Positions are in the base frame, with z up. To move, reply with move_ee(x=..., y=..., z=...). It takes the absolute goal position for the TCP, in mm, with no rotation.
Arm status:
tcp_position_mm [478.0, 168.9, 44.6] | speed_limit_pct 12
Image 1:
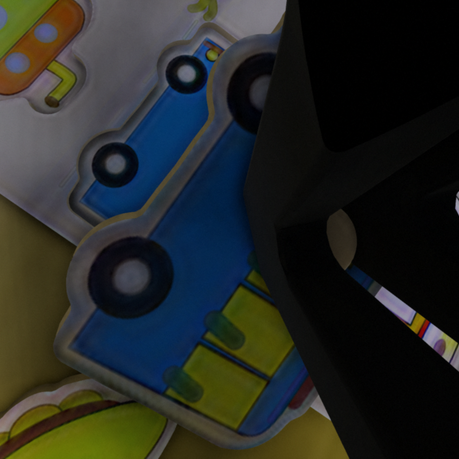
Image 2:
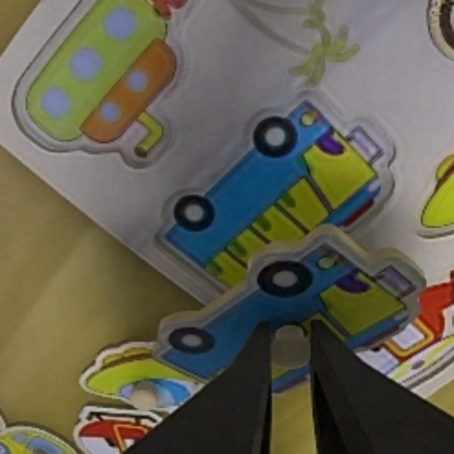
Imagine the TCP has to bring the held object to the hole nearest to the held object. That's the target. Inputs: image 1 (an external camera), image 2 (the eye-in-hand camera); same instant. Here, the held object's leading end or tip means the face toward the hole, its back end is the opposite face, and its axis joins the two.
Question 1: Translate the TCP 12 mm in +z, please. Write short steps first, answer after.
Now at [478.0, 168.9, 44.6]
Move by [0.0, 0.0, 12.0]
x: 478.0 + 0.0 = 478.0
y: 168.9 + 0.0 = 168.9
z: 44.6 + 12.0 = 56.6
So: move_ee(x=478.0, y=168.9, z=56.6)
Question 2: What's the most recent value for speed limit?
12%
